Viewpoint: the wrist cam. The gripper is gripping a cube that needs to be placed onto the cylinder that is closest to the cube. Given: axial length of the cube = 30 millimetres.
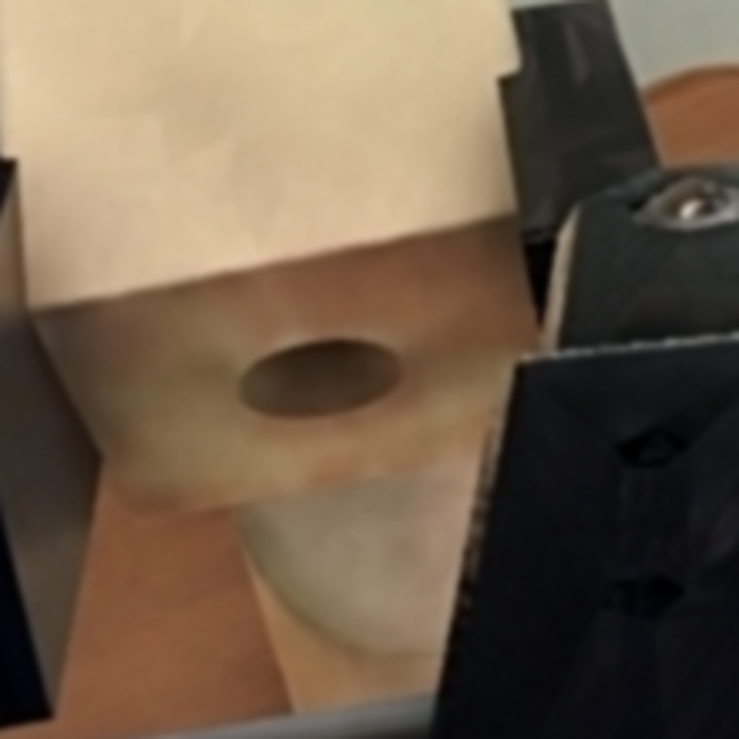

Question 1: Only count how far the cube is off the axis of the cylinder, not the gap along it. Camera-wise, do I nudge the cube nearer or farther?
nearer
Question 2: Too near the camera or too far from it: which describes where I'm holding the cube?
Too far from it.
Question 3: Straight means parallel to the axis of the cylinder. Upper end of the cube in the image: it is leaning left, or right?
left
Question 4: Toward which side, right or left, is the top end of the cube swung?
left
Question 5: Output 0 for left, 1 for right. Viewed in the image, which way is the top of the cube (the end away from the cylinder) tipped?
0
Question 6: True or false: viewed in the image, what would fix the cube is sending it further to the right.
True
